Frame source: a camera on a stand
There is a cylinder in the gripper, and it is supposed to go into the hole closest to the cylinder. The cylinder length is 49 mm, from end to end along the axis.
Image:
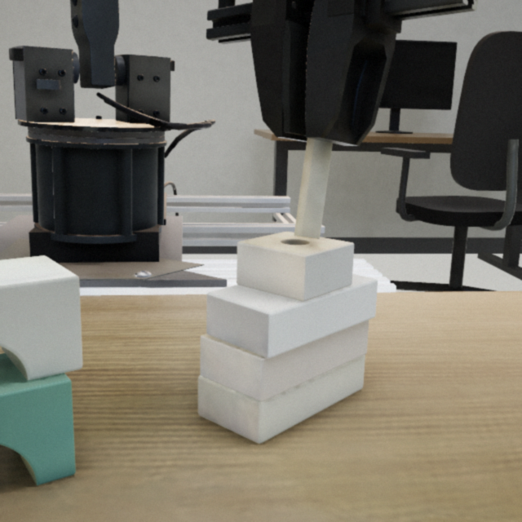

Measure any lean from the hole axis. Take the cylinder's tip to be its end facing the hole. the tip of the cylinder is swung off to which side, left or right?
left
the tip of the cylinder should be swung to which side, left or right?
right
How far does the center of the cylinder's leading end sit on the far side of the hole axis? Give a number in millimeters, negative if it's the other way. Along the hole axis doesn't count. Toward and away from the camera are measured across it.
-3.2
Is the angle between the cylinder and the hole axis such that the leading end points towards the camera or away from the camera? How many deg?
towards, 12°
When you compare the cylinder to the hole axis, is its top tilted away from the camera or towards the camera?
away
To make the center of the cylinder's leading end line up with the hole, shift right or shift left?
left
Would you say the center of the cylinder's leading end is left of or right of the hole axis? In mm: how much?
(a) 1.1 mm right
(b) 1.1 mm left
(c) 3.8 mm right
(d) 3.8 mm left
c
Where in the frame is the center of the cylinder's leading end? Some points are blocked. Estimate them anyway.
(306, 237)
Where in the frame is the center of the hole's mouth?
(295, 241)
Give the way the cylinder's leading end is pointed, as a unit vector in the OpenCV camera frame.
[-0.13, 0.99, 0.03]
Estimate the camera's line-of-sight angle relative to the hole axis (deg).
79°
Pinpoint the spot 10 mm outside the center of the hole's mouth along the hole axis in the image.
(296, 213)
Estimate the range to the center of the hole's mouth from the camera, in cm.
21.9 cm
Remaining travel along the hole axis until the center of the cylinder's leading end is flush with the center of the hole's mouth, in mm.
2.4 mm
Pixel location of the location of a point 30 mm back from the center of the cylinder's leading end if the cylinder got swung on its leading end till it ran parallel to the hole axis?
(310, 147)
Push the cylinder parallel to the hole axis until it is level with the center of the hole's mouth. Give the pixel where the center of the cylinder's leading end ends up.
(306, 244)
